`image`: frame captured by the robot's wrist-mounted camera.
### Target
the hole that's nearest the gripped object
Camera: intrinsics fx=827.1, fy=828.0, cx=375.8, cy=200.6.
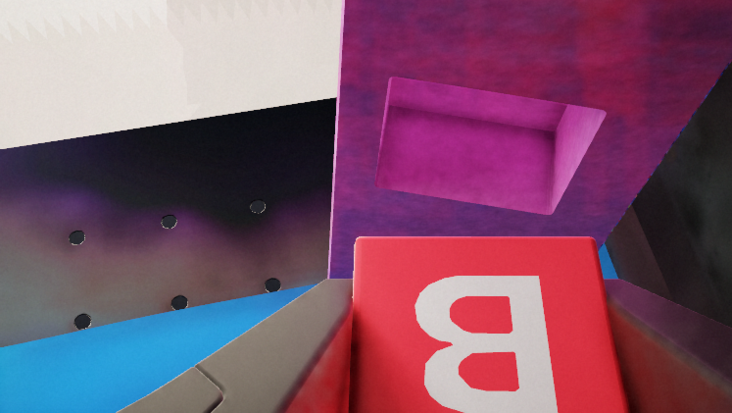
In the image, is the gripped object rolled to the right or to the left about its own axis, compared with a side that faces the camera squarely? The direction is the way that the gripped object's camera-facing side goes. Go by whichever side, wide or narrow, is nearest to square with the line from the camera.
Right

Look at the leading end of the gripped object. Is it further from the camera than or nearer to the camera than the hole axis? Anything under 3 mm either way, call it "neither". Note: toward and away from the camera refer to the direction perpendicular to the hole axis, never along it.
Nearer

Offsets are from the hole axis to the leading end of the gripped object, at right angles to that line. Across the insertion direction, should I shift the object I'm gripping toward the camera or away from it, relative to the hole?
I should shift it away from the camera.

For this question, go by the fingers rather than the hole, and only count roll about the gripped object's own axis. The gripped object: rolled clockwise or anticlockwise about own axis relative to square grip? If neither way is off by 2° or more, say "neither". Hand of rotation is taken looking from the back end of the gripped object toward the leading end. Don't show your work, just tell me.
neither

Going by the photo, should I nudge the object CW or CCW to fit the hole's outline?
Nudge it 6° CW.

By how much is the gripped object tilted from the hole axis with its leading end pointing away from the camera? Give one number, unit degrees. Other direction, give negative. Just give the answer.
+10

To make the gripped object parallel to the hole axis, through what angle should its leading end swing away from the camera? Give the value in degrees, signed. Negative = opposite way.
-10

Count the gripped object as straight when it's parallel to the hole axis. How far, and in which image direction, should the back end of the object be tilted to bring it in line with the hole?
8° to the left

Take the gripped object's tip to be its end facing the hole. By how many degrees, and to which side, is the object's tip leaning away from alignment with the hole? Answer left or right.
8 degrees, left

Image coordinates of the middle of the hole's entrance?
(478, 152)

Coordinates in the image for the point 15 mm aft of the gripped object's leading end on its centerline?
(473, 401)

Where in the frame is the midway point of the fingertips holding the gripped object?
(456, 319)

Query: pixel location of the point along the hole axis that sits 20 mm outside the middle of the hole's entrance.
(467, 266)

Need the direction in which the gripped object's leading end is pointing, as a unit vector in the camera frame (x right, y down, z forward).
[0.01, -0.76, 0.65]

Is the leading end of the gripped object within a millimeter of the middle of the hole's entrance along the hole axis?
No

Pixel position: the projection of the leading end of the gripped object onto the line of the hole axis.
(462, 313)

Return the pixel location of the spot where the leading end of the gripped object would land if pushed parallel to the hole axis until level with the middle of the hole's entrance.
(482, 136)
